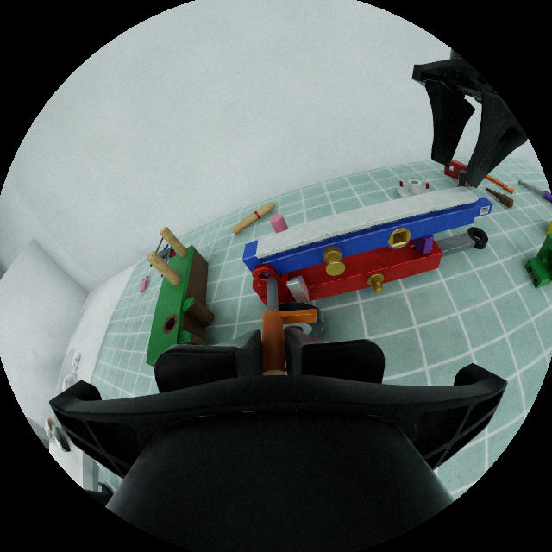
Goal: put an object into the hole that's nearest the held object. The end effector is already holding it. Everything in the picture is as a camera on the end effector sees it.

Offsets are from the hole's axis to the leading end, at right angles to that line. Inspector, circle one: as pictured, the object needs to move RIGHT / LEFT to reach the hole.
Left
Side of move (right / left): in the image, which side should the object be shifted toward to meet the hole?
Left
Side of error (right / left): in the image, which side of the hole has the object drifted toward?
Right
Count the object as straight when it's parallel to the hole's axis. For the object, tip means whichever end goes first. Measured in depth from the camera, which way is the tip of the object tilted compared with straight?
Away from the camera
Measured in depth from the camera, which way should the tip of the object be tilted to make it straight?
Toward the camera
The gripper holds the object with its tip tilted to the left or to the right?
The tip is tilted to the left.
